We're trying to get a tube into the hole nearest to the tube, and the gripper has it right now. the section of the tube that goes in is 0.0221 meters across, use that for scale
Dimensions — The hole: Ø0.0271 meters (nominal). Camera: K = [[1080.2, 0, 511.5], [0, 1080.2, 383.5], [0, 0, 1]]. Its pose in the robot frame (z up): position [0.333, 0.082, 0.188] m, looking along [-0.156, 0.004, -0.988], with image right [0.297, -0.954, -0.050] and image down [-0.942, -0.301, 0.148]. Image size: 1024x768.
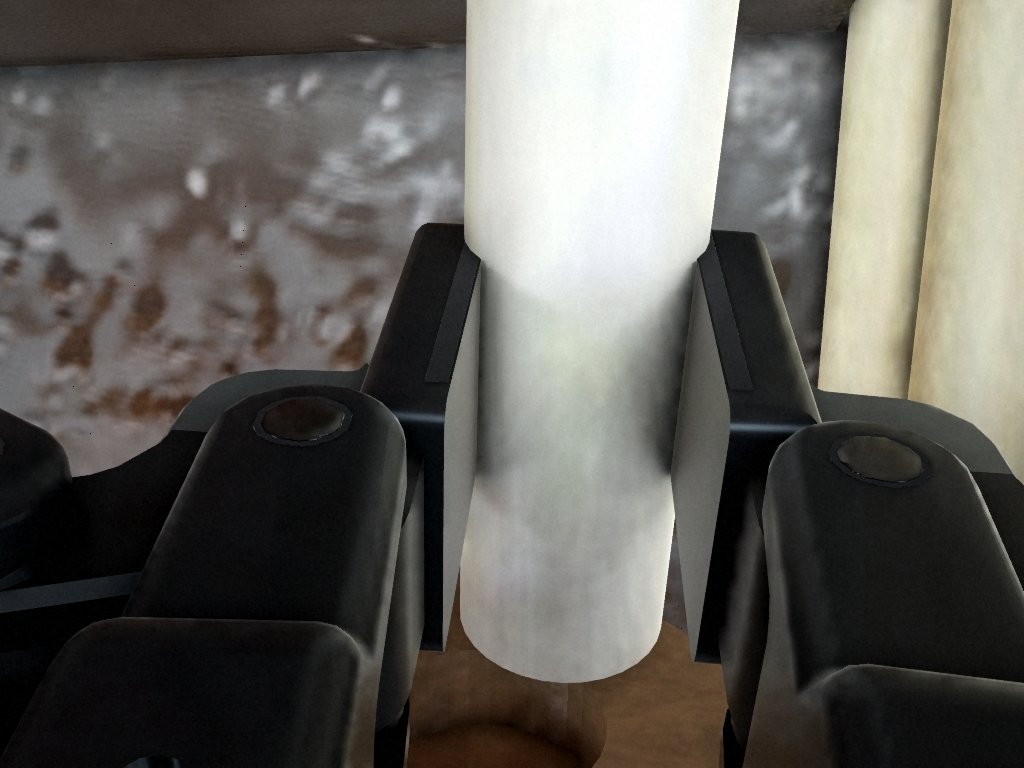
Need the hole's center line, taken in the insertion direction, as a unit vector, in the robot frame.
[-0.94, -0.25, -0.22]

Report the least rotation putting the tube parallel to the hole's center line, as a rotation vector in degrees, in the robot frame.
[-2, 7, 1]

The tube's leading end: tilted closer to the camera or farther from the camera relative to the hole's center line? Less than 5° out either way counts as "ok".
farther

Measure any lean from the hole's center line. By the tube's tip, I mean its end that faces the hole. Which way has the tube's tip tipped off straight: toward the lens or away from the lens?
Away from the lens, by 7°.

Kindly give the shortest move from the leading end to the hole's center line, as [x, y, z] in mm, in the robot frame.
[-2.5, 7.3, 2.7]

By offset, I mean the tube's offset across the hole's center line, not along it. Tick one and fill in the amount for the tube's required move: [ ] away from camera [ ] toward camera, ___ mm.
Toward camera, 2.5 mm

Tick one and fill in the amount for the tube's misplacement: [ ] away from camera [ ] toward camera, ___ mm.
Away from camera, 2.5 mm

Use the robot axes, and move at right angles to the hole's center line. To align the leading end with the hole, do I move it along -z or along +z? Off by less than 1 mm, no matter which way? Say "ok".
+z

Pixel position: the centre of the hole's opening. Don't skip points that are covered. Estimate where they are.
(486, 720)

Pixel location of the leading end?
(560, 614)

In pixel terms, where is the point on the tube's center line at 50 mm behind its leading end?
(589, 175)

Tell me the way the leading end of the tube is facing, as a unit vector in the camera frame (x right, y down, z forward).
[-0.03, 0.88, 0.47]

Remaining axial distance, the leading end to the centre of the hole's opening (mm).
12.7 mm

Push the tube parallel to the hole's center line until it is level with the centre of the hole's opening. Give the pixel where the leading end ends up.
(555, 709)
